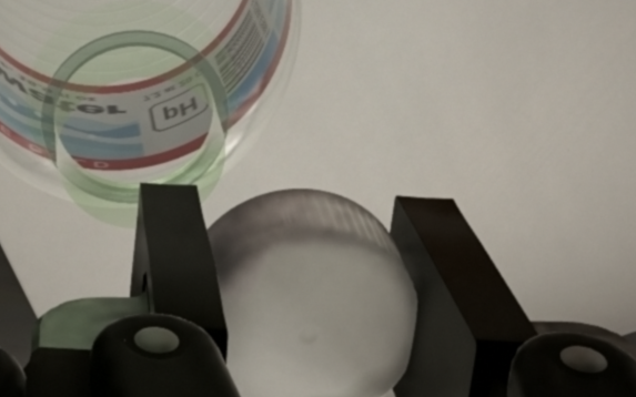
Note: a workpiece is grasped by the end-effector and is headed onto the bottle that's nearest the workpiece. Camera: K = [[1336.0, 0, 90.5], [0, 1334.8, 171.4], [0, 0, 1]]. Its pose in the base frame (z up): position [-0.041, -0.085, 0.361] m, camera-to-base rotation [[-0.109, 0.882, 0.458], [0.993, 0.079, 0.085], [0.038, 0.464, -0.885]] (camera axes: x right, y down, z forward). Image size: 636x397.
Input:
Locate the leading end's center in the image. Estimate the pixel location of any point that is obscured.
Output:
x=292, y=289

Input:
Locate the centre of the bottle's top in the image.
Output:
x=135, y=121

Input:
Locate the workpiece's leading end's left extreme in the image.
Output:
x=184, y=313

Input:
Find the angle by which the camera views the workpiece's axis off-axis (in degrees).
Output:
30 deg

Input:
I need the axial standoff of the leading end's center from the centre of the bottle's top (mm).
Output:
40.3 mm

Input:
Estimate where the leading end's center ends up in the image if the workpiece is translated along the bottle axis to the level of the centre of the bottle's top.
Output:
x=246, y=143

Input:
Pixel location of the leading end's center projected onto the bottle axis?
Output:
x=158, y=265

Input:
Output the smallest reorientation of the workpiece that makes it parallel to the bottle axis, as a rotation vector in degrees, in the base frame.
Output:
[-2, 4, 0]

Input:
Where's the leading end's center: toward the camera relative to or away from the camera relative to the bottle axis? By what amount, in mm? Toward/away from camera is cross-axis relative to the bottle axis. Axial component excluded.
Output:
Away, 7.8 mm

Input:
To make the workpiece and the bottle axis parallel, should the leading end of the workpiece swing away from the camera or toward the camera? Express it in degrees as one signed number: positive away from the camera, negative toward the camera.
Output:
-5

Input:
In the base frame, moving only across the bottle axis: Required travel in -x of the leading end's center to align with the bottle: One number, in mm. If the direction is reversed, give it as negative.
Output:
2.1

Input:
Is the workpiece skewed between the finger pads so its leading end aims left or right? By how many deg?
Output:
0 deg

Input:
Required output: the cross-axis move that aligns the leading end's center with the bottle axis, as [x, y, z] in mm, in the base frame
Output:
[-2.1, -17.0, 0.0]

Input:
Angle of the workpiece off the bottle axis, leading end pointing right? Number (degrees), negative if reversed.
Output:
0
